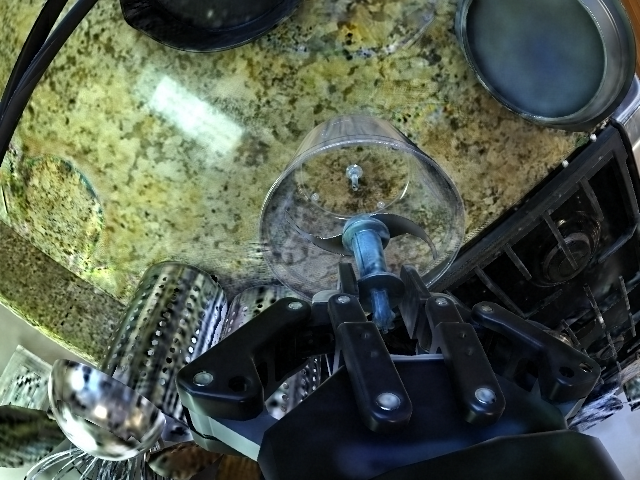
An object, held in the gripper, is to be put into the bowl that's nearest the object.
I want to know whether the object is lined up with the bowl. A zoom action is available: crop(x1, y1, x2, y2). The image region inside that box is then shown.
crop(210, 0, 580, 370)
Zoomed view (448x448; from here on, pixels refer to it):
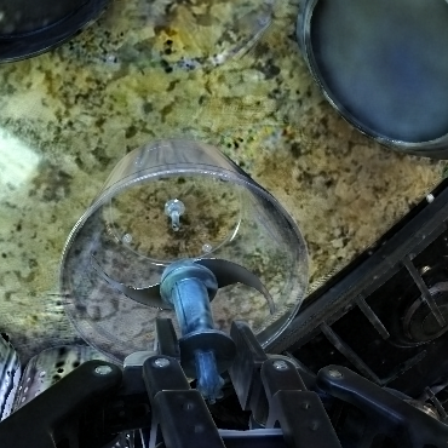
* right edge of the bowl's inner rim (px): (303, 273)
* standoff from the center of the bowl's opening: 2 mm

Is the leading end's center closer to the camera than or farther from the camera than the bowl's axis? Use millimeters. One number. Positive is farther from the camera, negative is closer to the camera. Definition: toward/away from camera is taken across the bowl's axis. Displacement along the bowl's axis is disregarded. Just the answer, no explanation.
-9

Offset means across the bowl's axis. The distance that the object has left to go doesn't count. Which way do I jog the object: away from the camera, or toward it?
away

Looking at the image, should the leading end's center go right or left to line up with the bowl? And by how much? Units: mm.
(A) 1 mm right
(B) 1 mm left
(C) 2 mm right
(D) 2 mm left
D

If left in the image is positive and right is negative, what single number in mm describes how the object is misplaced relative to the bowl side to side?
-2 mm
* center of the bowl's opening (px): (185, 290)
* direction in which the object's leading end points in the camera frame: [0.01, -0.60, 0.80]
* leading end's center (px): (187, 278)
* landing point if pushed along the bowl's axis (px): (186, 276)
